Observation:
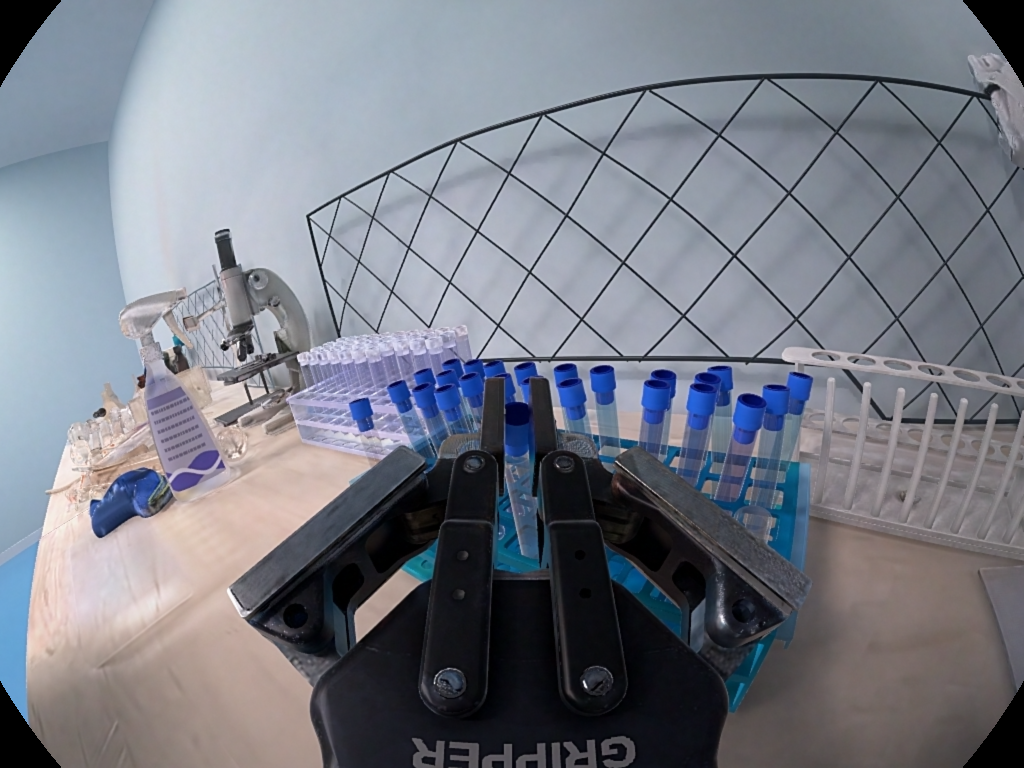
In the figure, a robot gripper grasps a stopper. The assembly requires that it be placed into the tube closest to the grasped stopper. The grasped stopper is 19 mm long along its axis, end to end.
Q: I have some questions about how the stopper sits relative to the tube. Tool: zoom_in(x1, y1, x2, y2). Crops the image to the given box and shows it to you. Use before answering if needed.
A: zoom_in(470, 390, 570, 490)
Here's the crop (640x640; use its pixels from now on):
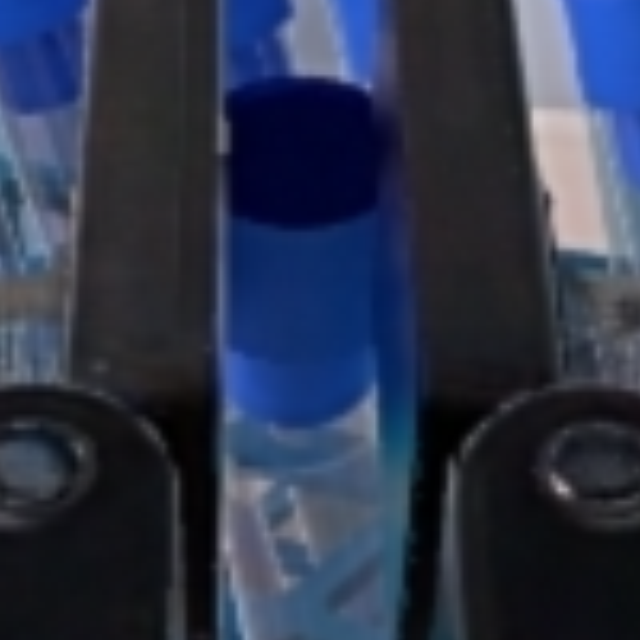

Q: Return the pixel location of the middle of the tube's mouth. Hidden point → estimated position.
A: (298, 429)

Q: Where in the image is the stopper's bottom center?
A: (296, 376)

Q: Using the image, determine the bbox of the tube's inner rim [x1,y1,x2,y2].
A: [219, 389, 377, 471]

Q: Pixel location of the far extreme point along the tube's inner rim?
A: (291, 392)

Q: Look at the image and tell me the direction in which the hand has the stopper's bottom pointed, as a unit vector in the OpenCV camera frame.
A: [0.00, 0.79, 0.61]

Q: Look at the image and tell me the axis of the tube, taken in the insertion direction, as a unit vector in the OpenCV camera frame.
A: [0.16, 0.93, 0.32]

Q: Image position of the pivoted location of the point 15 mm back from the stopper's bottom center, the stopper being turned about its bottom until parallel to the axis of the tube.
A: (255, 154)

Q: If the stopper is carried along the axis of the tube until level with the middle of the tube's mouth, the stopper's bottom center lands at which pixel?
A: (306, 431)

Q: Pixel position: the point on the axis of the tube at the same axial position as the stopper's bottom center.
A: (287, 375)

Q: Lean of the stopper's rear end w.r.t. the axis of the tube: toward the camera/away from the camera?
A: Toward

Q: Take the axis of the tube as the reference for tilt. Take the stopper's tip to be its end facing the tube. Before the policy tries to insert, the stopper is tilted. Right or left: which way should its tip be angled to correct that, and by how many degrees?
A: Right, 7 degrees

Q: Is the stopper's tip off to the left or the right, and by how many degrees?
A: The left, 7°
